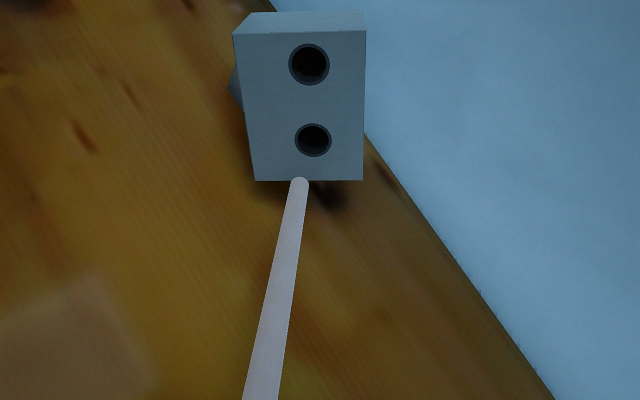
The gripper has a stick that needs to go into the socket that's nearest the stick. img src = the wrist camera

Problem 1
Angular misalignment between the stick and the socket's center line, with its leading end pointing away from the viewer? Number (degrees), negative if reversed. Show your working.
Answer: Leading end at (299, 184)
50 mm back along its center line: (283, 270)
If it were straight, that would be at (283, 278)
The difference has a component of 7.6 px toward the viewer
At about 2.43 px/mm, that's 7.6 / 2.43 = 3.1 mm
Its tail end leans asin(3.1 / 50) = 4° that way, so its leading end points away from the viewer
So: +4
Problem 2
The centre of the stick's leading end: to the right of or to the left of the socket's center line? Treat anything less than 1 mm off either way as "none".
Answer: Left
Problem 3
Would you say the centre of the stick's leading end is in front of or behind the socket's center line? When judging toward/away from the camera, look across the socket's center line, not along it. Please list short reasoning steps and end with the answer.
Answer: Leading end at (299, 184), socket at (313, 140)
Gap along the axis ≈ 20.1 mm
Pushed straight in, it lands at (304, 158)
Its miss has a component of 19.5 px away from the viewer
Scale that way ≈ 2.07 px/mm
Offset = 19.5 / 2.07 = 9.4 mm
So: Behind
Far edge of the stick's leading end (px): (298, 192)
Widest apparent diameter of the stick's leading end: 18 px
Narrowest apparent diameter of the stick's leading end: 16 px
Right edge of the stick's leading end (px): (308, 185)
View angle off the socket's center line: 27°
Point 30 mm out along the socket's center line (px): (307, 178)
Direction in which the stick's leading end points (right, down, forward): [0.05, -0.53, 0.85]
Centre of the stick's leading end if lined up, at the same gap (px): (309, 164)
